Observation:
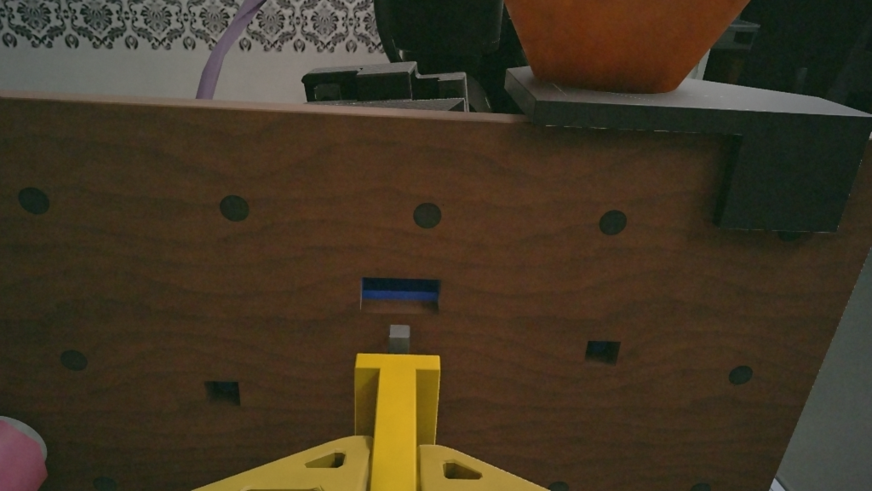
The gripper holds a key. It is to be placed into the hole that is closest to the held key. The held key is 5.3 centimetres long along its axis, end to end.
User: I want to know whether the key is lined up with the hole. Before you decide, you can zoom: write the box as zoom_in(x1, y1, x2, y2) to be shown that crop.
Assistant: zoom_in(260, 180, 550, 470)
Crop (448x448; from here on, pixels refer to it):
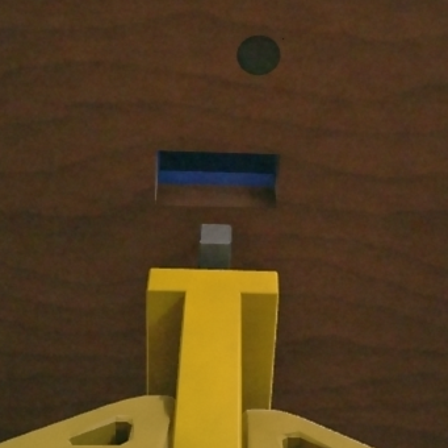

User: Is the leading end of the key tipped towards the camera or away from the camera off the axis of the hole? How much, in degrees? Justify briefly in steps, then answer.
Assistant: Leading end at (213, 275)
20 mm back along its center line: (209, 386)
If it were straight, that would be at (211, 386)
The difference has a component of 0.3 px towards the camera
At about 6.92 px/mm, that's 0.3 / 6.92 = 0.0 mm
Its back end leans asin(0.0 / 20) = 0° that way
So: 0 deg

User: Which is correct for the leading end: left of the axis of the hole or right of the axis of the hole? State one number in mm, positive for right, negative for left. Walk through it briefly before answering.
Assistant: Leading end at (213, 275), hole at (217, 179)
Gap along the axis ≈ 19.5 mm
Pushed straight in, it lands at (215, 193)
Its miss has a component of 1.2 px left
Scale that way ≈ 6.84 px/mm
Offset = 1.2 / 6.84 = 0.2 mm
So: -0.2

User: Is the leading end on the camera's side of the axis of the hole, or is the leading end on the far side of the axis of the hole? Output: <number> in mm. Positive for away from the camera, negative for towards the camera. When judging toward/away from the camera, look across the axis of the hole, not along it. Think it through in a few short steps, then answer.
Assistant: Leading end at (213, 275), hole at (217, 179)
Gap along the axis ≈ 19.5 mm
Pushed straight in, it lands at (215, 193)
Its miss has a component of 14.3 px away from the camera
Scale that way ≈ 5.84 px/mm
Offset = 14.3 / 5.84 = 2.4 mm
So: 2.4

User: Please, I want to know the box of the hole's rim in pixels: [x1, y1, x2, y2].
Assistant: [155, 151, 280, 206]

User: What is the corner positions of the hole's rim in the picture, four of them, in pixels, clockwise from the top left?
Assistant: (155, 151), (280, 155), (276, 206), (155, 203)
